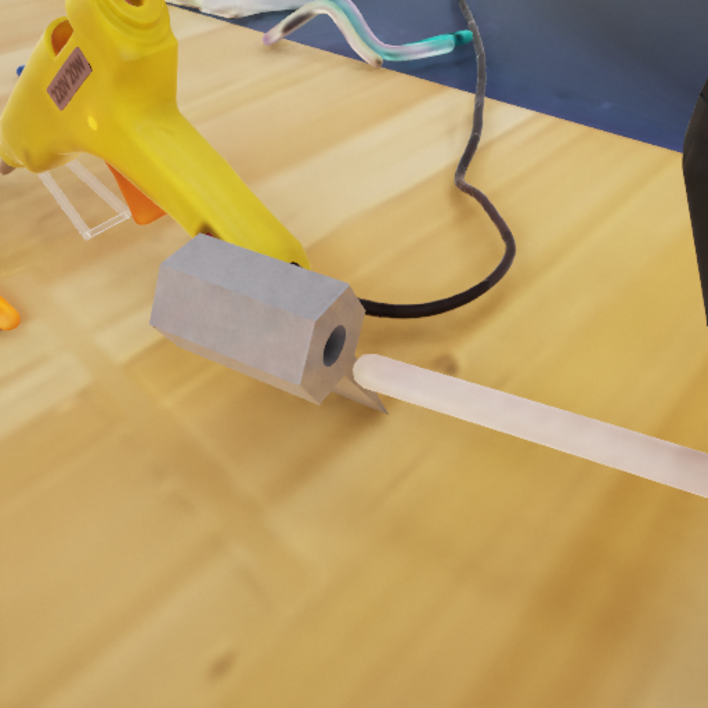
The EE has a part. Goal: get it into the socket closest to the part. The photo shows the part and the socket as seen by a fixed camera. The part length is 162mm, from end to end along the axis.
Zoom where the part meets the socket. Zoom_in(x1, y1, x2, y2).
zoom_in(300, 280, 490, 470)
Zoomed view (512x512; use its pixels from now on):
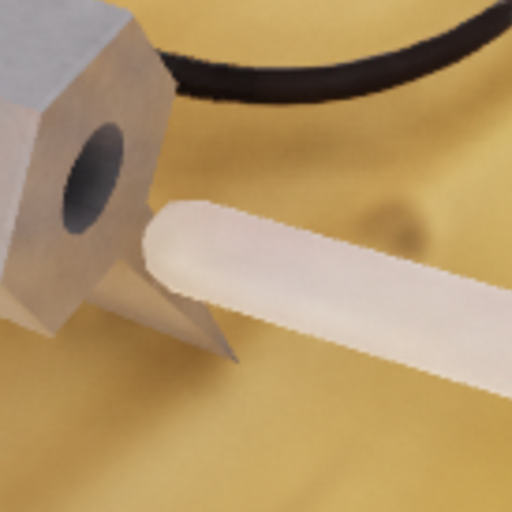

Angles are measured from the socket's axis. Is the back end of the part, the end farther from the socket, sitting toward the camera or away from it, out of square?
Toward the camera

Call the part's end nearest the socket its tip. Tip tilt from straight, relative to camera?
3° away from the camera.

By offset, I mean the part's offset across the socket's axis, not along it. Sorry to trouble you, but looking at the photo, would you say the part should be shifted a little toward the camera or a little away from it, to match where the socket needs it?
toward

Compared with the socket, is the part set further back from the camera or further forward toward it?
Further back

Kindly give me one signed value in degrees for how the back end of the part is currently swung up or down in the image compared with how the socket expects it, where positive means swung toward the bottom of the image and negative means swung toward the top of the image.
-3°

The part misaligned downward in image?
Yes
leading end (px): [151, 234]
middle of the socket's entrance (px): [93, 179]
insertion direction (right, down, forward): [-0.87, -0.33, 0.38]
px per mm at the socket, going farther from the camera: 5.0
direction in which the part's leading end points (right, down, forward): [-0.87, -0.27, 0.42]
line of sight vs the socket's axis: 66 degrees
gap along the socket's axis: 3.9 mm
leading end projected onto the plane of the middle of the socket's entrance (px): [110, 218]
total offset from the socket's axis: 6.7 mm
